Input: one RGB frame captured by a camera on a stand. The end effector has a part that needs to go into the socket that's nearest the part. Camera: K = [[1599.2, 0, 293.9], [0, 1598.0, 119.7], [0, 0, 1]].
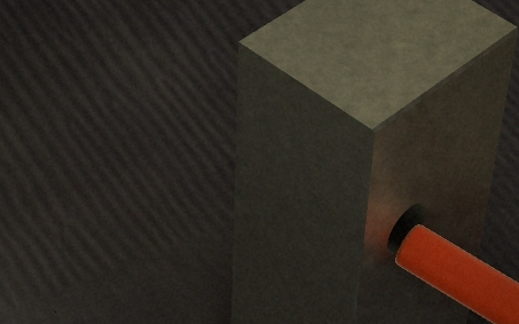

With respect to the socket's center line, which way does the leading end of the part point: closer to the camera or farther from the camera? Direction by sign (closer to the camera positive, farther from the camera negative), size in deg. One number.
8.4
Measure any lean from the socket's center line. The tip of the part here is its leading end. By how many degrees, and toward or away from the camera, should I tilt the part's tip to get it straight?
8.4 degrees, away from the camera.
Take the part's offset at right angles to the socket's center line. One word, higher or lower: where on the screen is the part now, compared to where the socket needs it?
lower
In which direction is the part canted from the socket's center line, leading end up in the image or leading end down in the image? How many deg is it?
Down, 3.5 degrees
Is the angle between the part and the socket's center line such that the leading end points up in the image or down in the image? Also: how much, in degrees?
Down, 3.5 degrees
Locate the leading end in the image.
(408, 244)
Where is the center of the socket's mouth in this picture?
(407, 228)
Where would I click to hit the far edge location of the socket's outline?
(416, 235)
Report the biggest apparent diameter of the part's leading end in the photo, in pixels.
46 px
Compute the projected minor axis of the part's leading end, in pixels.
12 px
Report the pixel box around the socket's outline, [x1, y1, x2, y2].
[387, 202, 426, 253]
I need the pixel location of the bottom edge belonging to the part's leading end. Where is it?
(396, 264)
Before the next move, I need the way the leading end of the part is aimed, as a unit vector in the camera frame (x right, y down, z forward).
[-0.81, -0.47, 0.36]
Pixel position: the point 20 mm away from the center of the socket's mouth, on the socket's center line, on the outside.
(495, 289)
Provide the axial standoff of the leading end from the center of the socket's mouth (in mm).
1.9 mm
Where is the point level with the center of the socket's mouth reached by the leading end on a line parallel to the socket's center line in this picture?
(400, 238)
